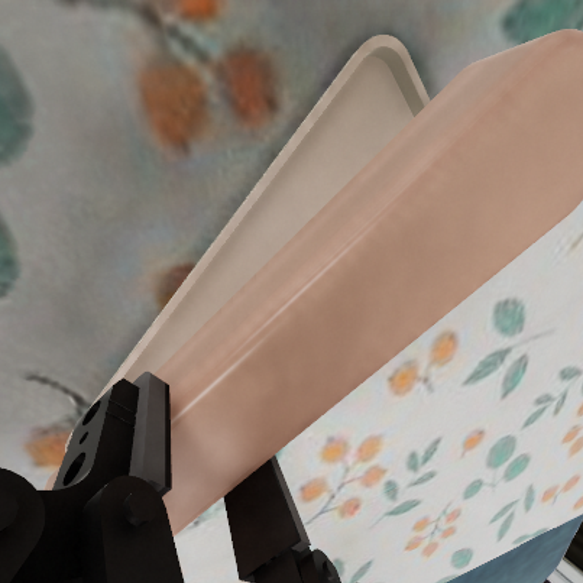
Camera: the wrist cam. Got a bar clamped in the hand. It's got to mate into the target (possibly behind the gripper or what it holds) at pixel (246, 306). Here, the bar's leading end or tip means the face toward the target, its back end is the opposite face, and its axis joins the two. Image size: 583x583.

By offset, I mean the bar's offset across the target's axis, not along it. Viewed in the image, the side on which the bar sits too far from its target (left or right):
Left
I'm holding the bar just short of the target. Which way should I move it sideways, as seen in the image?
Right.
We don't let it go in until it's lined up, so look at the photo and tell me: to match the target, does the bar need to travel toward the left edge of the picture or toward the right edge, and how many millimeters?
Toward the right edge, 1.4 mm
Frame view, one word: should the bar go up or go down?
up
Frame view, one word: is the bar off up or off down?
down
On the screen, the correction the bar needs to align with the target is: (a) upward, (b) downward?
(a) upward
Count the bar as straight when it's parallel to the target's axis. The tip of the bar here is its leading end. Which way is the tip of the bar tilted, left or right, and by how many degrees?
Right, 2 degrees
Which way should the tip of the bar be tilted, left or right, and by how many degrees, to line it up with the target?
Left, 2 degrees
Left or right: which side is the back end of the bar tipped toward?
Left
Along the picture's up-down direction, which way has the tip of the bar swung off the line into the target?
Upward
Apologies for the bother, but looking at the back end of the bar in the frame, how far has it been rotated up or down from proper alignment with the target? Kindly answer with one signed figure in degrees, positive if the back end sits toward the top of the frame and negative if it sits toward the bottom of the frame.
-7°
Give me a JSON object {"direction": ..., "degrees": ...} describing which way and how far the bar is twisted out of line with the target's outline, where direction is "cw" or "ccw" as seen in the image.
{"direction": "cw", "degrees": 6}
